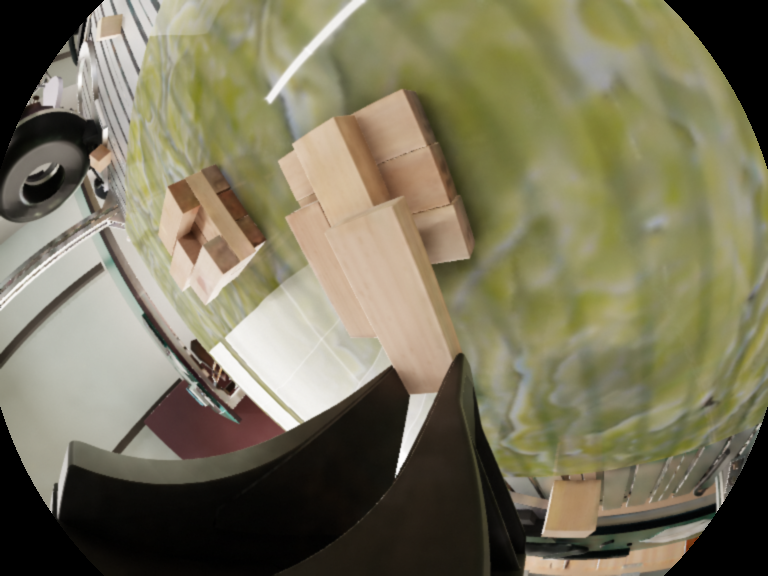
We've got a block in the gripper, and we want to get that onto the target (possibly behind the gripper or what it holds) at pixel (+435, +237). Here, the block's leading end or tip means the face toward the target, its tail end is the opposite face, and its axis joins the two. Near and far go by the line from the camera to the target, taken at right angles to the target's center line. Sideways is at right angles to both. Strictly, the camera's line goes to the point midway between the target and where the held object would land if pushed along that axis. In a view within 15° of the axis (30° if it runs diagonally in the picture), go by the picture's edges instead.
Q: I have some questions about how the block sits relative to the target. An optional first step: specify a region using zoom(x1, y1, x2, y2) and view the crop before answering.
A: zoom(270, 170, 510, 410)
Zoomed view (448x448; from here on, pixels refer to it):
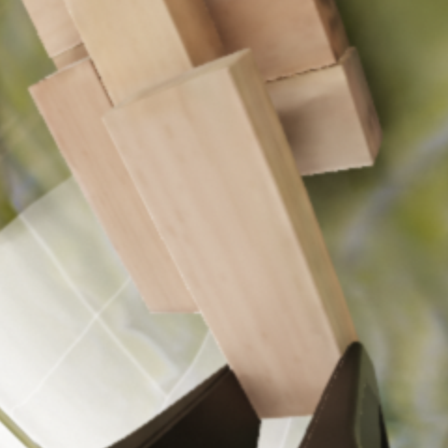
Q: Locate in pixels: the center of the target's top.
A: (308, 126)
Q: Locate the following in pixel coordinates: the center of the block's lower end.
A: (264, 241)
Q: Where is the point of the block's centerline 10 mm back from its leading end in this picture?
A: (253, 269)
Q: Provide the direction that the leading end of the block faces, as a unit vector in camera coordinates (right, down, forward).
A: [0.29, -0.50, 0.82]
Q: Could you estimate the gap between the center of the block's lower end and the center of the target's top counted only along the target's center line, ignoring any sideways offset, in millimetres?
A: 24.7
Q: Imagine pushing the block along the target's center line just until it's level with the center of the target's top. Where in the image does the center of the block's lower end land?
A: (300, 181)
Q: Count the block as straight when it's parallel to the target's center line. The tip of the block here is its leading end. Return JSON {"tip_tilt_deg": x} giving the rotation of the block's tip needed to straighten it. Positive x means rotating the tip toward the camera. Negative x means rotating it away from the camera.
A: {"tip_tilt_deg": 9}
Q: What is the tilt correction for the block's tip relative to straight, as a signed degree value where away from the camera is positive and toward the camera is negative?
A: -9°
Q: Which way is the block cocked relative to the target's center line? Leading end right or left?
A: left
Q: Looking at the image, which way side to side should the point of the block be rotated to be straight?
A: Right
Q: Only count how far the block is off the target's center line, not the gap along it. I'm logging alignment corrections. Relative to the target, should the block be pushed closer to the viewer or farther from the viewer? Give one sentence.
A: It should be pushed closer to the viewer.
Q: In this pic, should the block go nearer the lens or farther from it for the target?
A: Nearer
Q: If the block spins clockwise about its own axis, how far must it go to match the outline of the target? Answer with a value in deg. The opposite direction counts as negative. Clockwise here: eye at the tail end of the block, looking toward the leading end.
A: 2
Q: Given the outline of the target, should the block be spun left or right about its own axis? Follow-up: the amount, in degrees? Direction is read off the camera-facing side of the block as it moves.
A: 2° right
